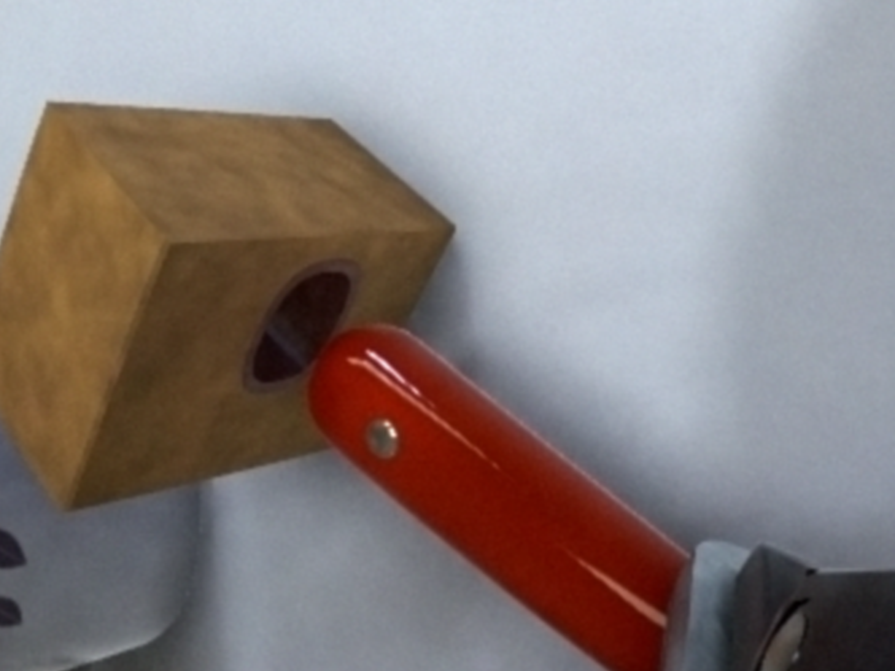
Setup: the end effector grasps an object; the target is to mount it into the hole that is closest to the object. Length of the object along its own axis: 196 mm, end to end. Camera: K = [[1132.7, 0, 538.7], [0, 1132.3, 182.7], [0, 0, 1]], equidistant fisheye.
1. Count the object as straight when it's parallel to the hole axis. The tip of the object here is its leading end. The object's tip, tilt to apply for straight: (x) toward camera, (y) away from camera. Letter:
x
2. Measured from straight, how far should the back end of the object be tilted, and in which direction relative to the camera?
4°, away from the camera
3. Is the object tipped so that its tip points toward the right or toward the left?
Its tip points toward the left.
